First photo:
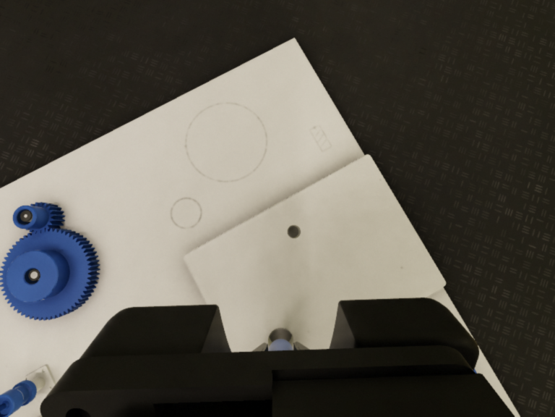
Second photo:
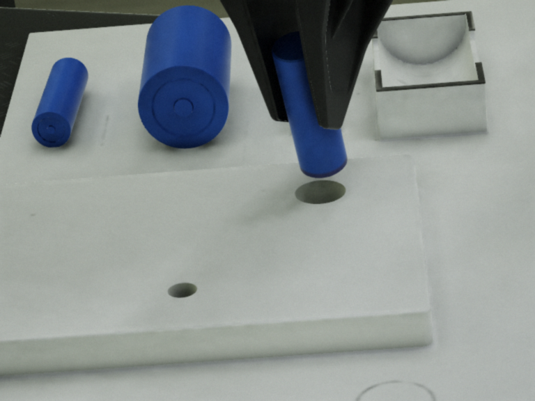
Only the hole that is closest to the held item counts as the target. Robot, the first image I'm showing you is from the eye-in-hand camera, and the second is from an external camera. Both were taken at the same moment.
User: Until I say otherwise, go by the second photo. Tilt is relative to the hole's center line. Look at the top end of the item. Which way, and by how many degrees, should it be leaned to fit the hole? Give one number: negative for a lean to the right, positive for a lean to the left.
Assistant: -6°
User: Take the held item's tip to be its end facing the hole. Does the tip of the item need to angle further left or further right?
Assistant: Further left
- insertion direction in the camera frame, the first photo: [-0.01, 0.09, 1.00]
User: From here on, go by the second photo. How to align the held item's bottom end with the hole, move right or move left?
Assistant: left
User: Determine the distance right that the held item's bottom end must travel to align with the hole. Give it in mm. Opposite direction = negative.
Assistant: -2.0
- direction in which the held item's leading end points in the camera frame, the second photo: [0.19, 0.74, 0.64]
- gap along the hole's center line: 9.0 mm
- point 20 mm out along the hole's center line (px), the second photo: [315, 137]
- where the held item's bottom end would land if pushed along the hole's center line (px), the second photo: [325, 187]
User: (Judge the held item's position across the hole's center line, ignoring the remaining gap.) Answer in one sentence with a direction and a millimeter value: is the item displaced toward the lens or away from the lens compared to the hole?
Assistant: It is displaced 3.0 mm away from the lens.
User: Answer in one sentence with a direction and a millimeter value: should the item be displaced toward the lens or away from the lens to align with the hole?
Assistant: It should be displaced 3.0 mm toward the lens.
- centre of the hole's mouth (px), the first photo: [280, 341]
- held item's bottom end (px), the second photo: [323, 163]
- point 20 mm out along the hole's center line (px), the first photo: [281, 354]
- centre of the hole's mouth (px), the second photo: [320, 191]
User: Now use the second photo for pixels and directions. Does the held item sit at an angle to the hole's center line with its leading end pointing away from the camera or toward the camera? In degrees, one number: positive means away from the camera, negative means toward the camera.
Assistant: +13
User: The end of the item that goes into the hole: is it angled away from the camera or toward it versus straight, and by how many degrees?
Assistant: Away from the camera, 13°
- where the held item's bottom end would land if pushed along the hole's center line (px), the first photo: [280, 346]
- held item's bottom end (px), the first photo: [280, 352]
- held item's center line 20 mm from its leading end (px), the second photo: [313, 116]
